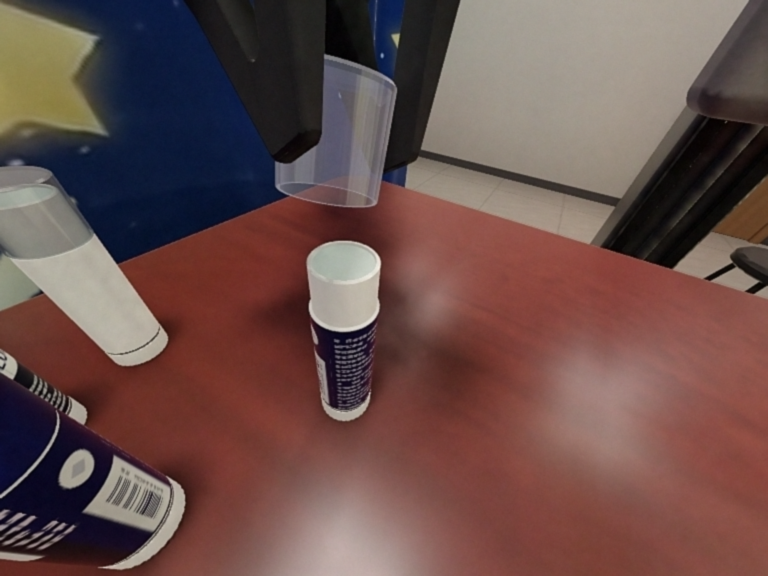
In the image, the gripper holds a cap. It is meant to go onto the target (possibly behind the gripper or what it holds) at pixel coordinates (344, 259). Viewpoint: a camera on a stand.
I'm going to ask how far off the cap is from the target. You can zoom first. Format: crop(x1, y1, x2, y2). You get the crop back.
crop(220, 0, 550, 330)
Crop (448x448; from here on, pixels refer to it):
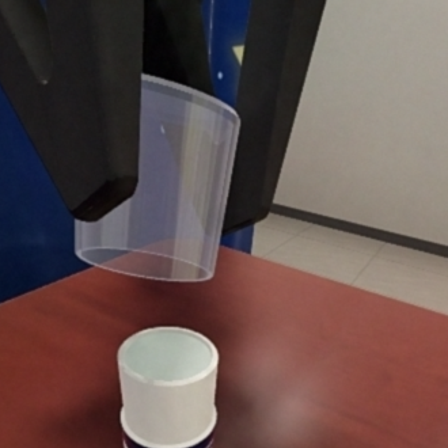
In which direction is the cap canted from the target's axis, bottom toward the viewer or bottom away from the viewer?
Toward
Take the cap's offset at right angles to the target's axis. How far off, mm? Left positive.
4 mm
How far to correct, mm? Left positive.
-4 mm
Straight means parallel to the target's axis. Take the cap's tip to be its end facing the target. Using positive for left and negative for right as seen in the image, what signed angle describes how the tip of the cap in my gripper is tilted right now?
8°
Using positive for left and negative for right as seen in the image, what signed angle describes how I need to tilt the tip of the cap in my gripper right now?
-8°
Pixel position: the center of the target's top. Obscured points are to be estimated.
(168, 352)
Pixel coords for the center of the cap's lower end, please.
(147, 262)
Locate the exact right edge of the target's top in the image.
(217, 351)
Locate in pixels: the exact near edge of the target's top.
(170, 384)
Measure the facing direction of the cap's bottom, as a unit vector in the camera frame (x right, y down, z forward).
[-0.19, 0.87, 0.46]
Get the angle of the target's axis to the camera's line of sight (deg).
54°
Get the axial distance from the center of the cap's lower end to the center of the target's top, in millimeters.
20 mm
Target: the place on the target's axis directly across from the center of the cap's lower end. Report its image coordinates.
(167, 263)
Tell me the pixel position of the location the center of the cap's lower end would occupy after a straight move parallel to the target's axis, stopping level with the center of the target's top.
(152, 352)
